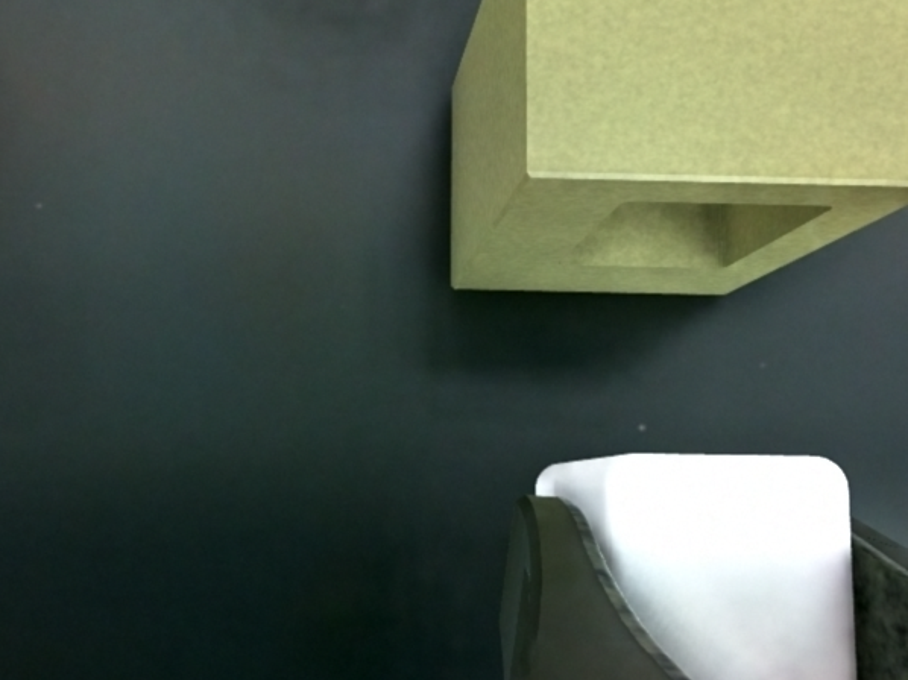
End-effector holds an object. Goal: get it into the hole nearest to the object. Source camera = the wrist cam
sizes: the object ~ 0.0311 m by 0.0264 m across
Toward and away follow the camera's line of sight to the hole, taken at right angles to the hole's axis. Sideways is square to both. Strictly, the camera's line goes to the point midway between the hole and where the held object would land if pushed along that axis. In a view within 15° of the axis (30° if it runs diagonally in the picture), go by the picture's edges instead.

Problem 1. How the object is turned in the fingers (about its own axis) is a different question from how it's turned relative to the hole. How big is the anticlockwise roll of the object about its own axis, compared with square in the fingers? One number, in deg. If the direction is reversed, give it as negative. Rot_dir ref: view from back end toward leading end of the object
-1
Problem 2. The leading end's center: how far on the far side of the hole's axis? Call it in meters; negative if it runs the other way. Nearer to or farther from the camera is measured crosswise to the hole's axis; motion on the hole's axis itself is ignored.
-0.0231
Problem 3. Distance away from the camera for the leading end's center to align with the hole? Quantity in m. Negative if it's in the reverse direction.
+0.0231
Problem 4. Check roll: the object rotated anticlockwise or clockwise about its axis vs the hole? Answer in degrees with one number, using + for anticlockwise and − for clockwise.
-1
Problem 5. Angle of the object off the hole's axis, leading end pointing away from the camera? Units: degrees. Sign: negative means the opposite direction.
0
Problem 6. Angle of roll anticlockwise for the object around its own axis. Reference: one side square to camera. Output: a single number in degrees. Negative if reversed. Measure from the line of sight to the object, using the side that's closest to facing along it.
-22
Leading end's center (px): (671, 460)
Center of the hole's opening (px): (679, 238)
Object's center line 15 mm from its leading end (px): (674, 584)
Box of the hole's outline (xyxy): [556, 201, 837, 268]
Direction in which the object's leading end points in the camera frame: [0.01, -0.99, 0.10]
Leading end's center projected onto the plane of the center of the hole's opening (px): (666, 191)
